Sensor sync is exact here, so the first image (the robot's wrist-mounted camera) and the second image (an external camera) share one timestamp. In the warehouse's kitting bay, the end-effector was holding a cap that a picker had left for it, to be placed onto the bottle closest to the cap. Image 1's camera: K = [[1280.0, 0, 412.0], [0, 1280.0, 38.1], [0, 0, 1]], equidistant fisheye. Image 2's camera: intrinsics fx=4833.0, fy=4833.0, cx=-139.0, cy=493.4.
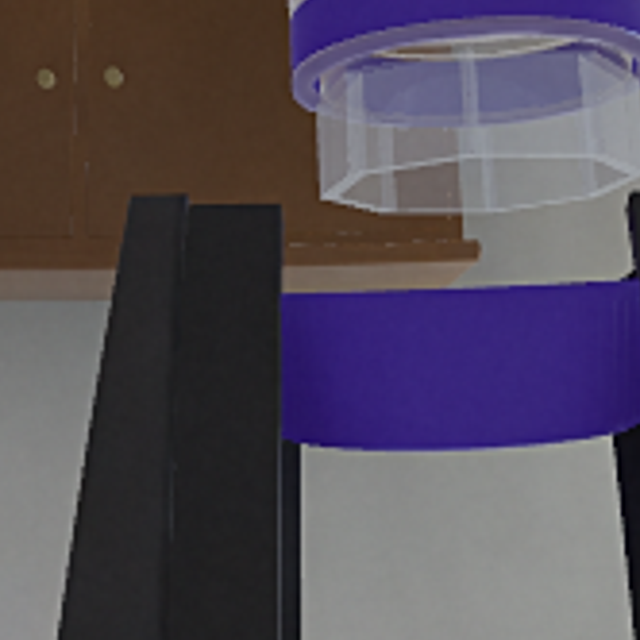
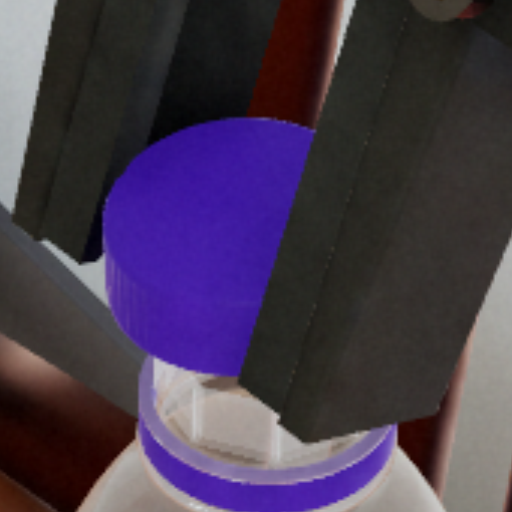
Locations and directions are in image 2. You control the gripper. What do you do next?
Swing the cap's rear end 5 deg right and 3 deg away from the camera, pivoting on its leading end. Shift the cap 3.2 mm right. Then push it straight on.
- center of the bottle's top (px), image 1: (483, 186)
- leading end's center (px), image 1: (455, 288)
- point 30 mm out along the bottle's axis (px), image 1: (505, 548)
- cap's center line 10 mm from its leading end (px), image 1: (460, 407)
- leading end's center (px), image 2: (244, 278)
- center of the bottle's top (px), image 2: (269, 334)
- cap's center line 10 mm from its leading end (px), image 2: (238, 217)
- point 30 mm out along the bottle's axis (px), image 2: (275, 139)
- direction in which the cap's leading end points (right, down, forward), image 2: [0.13, 0.68, 0.72]
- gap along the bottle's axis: 8.2 mm
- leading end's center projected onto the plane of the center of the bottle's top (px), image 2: (243, 330)
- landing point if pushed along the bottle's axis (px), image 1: (450, 192)
